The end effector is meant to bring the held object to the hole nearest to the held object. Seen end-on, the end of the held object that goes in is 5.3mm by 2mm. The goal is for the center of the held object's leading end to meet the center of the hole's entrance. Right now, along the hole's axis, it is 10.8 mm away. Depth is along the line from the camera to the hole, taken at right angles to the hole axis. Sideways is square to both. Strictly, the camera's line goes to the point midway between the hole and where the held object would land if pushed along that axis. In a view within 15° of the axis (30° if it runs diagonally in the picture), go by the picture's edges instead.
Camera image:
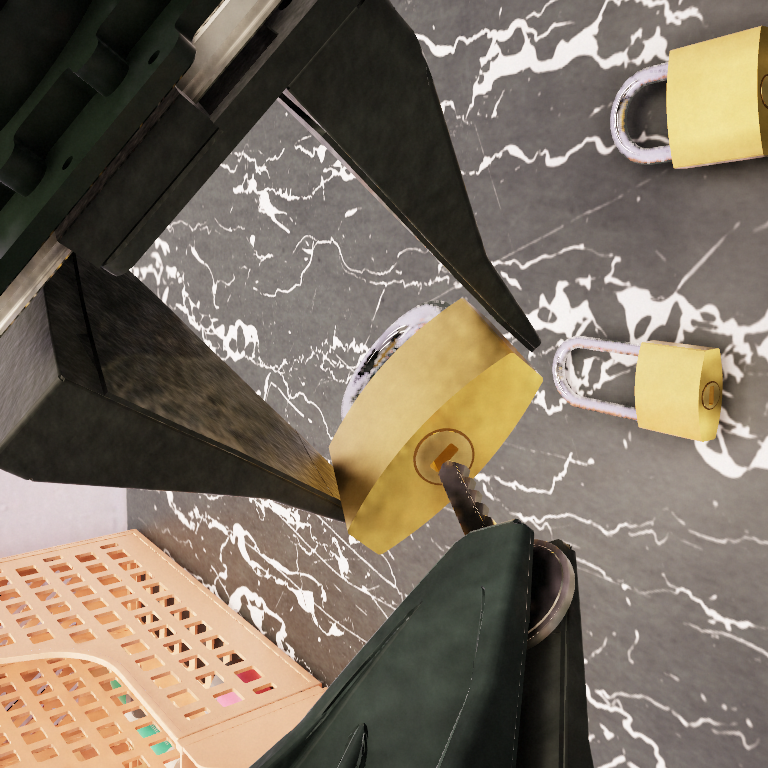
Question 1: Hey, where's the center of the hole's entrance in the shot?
(444, 457)

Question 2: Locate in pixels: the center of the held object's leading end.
(446, 465)

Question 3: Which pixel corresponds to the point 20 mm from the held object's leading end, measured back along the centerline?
(481, 539)

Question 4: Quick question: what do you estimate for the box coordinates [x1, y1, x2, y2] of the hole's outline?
[428, 442, 459, 473]

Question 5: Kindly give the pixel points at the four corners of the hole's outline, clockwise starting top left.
(450, 442), (459, 448), (438, 473), (428, 466)

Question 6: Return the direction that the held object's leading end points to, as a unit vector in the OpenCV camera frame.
[-0.22, -0.51, 0.84]

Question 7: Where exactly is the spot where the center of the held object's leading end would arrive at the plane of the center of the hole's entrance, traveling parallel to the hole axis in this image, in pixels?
(433, 440)

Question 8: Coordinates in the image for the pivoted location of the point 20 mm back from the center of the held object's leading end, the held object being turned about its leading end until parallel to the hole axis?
(475, 520)

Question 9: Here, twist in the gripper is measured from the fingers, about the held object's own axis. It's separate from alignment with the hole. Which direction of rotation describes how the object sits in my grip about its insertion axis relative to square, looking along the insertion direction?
Clockwise

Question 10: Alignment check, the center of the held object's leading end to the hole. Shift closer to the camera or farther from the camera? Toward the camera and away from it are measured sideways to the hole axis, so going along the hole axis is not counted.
Farther

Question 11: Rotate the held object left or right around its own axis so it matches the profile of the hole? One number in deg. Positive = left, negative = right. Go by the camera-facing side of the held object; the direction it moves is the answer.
+10

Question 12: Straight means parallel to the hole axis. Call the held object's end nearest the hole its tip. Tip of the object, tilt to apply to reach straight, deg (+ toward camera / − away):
-11°

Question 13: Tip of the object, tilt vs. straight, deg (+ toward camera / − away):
11°

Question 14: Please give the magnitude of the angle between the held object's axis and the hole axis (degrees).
11
